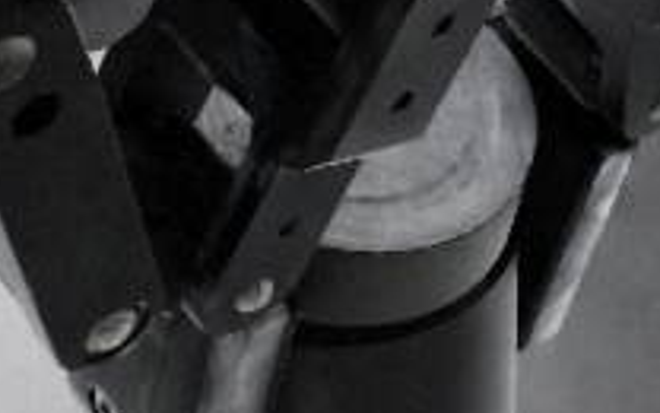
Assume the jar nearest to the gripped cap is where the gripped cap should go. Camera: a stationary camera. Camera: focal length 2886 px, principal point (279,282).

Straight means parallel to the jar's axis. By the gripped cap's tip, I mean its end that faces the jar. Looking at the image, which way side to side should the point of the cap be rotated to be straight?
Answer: Right

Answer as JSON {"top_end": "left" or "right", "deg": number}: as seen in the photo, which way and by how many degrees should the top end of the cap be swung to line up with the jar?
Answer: {"top_end": "left", "deg": 11}

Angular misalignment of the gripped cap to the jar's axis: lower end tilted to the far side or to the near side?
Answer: Far side

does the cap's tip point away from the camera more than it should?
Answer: yes

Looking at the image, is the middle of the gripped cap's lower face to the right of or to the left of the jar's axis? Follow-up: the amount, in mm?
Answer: 0.4 mm left
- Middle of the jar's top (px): (332,223)
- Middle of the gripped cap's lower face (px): (327,177)
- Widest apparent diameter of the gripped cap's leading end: 377 px
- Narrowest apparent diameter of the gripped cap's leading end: 276 px
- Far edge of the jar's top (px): (328,109)
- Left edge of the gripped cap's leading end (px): (139,159)
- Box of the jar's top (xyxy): [148, 112, 515, 346]
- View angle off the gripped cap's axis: 43°
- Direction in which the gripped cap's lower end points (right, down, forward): [-0.16, 0.63, 0.76]
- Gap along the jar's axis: 6.5 mm
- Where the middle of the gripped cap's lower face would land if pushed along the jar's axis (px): (329,224)
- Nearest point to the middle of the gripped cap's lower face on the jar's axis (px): (330,176)
